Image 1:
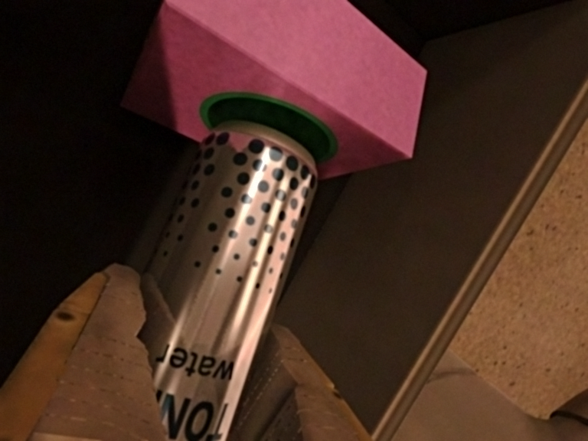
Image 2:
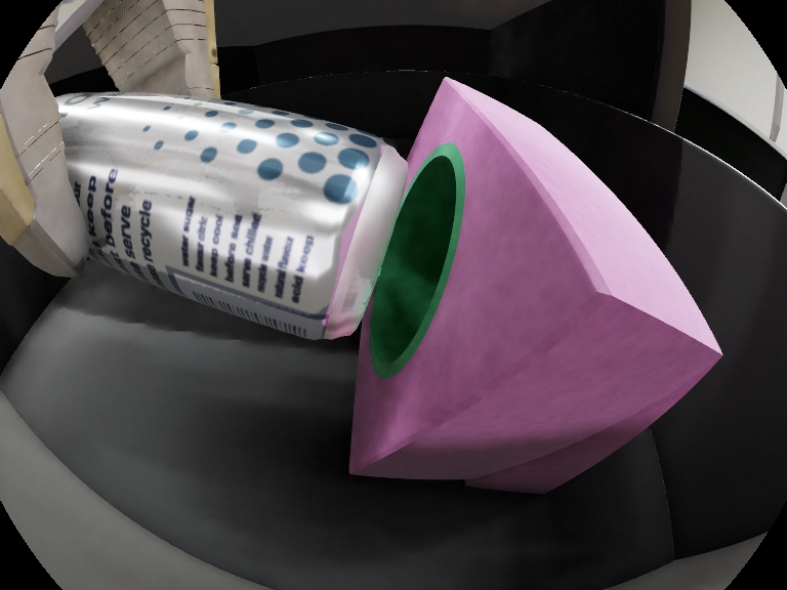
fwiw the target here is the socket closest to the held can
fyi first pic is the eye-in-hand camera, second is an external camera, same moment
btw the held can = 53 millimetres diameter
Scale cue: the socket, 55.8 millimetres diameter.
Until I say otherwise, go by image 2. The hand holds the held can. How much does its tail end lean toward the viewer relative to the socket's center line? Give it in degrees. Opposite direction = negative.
-5

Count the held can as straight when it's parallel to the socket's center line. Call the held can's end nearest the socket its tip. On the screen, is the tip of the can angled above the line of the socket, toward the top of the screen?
No

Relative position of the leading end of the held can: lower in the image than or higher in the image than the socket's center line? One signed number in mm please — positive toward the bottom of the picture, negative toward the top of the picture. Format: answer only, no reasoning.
-0.3

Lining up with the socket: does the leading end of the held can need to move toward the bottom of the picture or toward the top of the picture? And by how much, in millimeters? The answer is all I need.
down, 0.3 mm
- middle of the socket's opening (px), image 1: (268, 134)
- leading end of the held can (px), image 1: (266, 149)
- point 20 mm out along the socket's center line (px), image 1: (257, 176)
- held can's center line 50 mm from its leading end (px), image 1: (224, 256)
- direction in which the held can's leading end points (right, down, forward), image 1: [0.32, -0.92, 0.24]
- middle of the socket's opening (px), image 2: (404, 257)
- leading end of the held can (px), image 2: (378, 248)
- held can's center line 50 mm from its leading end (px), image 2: (204, 197)
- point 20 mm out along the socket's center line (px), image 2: (329, 236)
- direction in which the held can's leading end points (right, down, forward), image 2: [0.94, 0.29, 0.16]
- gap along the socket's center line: 7.4 mm
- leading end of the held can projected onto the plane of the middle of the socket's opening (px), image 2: (405, 256)
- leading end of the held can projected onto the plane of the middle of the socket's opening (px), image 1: (270, 134)
